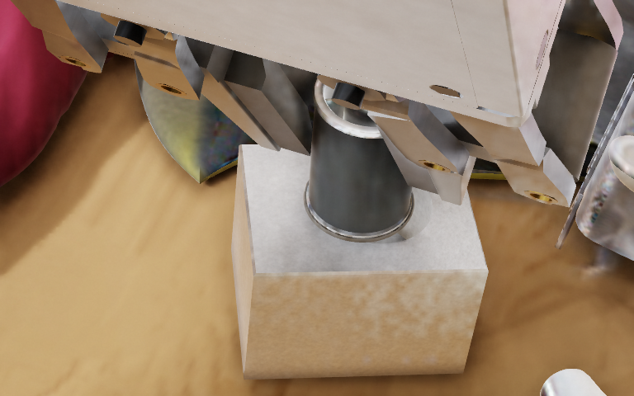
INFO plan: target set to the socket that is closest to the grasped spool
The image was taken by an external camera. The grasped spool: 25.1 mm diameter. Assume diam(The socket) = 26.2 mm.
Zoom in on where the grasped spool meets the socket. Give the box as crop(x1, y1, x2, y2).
crop(210, 60, 460, 310)
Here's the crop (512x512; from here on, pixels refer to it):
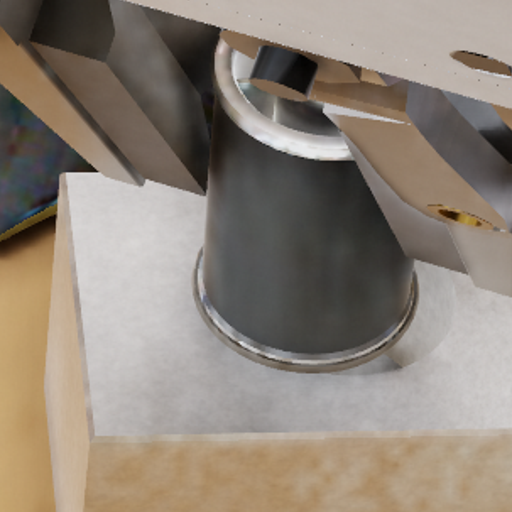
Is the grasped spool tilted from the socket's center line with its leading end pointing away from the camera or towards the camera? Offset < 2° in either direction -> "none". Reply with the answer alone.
away
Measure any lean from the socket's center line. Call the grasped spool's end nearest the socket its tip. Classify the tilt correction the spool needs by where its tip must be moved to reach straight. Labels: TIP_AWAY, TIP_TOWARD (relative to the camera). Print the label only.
TIP_TOWARD
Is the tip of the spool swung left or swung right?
It's swung right.
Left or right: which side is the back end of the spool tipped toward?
Left
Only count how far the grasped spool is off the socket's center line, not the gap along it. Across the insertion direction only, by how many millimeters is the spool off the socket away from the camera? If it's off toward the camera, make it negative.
-3.1 mm
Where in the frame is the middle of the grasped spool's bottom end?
[305, 287]
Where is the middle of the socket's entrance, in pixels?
[340, 290]
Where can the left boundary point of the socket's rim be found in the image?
[223, 272]
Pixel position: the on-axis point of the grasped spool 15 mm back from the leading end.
[315, 192]
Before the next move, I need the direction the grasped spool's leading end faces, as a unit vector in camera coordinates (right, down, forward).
[-0.05, 0.68, 0.74]
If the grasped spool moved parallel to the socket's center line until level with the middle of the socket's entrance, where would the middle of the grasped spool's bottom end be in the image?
[302, 304]
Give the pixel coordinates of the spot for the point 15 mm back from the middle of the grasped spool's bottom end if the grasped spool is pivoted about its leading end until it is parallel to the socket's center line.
[320, 187]
